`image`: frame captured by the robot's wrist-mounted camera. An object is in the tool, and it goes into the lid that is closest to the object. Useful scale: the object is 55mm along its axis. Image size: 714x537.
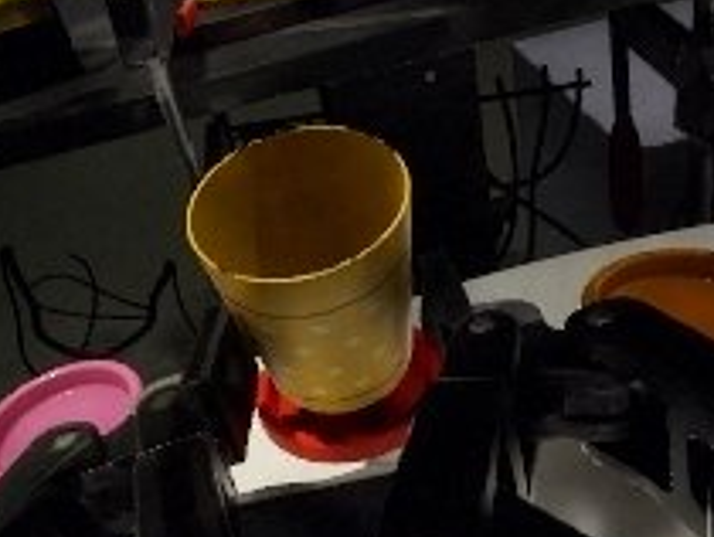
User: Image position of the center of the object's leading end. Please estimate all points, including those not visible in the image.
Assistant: (340, 354)
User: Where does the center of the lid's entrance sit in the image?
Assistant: (347, 374)
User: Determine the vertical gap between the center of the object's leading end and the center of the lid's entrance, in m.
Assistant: 0.007 m
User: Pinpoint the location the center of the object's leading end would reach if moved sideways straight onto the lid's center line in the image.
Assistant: (342, 355)
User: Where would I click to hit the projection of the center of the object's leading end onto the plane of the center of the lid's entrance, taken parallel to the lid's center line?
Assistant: (345, 373)
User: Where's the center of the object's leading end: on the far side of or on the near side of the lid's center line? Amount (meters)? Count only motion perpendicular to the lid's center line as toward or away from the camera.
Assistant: Far side, 0.001 m
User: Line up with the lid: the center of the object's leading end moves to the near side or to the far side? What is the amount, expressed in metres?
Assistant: Near side, 0.001 m
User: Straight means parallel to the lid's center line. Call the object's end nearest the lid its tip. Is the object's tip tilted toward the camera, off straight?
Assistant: No.
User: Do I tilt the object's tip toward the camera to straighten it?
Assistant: Yes.
